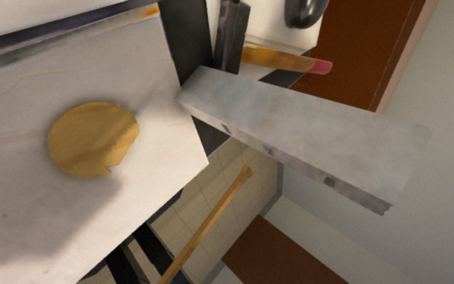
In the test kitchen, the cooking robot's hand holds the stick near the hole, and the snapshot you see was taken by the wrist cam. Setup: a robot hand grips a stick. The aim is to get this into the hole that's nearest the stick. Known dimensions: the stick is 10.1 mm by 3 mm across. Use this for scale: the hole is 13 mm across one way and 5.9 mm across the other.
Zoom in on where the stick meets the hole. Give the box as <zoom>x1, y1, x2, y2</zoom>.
<zoom>170, 110, 300, 240</zoom>
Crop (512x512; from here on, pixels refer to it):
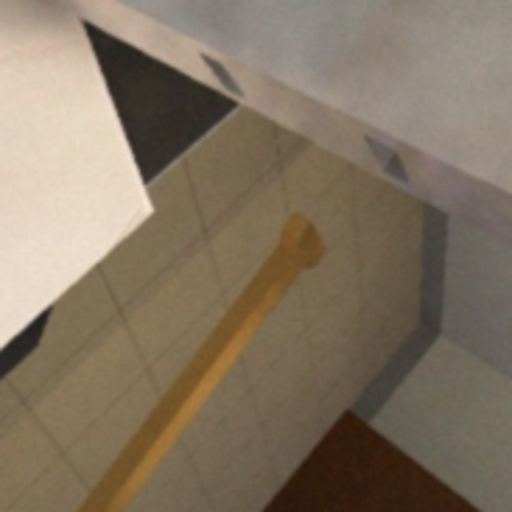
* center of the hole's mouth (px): (388, 161)
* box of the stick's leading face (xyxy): [295, 211, 328, 249]
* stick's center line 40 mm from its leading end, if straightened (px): (144, 465)
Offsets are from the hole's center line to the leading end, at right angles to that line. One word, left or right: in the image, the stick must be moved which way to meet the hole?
right
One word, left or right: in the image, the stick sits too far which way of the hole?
left
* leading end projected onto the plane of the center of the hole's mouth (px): (371, 147)
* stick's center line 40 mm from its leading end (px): (138, 464)
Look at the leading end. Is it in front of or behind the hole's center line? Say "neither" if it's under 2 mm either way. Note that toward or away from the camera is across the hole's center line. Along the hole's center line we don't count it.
neither
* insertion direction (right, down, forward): [0.60, -0.78, 0.18]
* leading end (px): (312, 230)
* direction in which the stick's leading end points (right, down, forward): [0.61, -0.75, 0.24]
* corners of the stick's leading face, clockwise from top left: (295, 211), (311, 221), (328, 249), (312, 239)
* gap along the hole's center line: 15.4 mm
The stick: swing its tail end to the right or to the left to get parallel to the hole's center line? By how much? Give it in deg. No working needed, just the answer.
right, 1 degree
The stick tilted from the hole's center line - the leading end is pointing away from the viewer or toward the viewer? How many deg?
away, 4 degrees
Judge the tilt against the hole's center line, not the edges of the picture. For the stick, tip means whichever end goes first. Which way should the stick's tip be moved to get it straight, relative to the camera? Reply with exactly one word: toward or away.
toward
